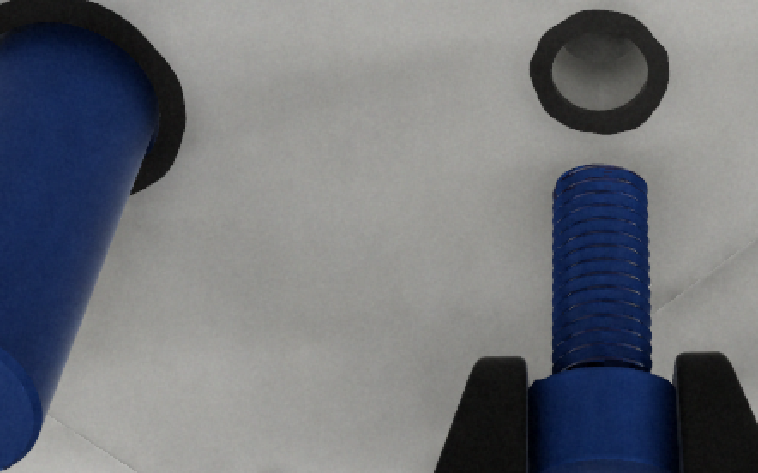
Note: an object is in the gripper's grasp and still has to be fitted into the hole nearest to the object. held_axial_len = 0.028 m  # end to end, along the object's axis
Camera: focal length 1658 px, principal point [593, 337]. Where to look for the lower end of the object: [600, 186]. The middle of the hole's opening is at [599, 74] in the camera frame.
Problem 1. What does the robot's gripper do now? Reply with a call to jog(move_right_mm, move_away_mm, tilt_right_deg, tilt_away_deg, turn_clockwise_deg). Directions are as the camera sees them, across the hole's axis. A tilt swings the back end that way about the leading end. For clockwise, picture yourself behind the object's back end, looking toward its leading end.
jog(0.2, -2.5, 1, -23, 0)
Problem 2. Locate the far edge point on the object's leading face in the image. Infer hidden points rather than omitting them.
[601, 212]
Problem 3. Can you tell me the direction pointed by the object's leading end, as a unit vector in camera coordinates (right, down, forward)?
[-0.01, -0.88, 0.47]
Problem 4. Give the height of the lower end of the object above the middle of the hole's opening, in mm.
15
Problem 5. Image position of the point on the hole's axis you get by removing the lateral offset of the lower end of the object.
[602, 162]
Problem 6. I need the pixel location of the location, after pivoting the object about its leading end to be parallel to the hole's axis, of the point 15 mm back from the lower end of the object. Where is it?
[602, 292]
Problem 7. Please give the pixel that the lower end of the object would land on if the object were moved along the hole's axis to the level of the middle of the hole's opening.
[598, 97]
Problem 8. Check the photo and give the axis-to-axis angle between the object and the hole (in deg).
23
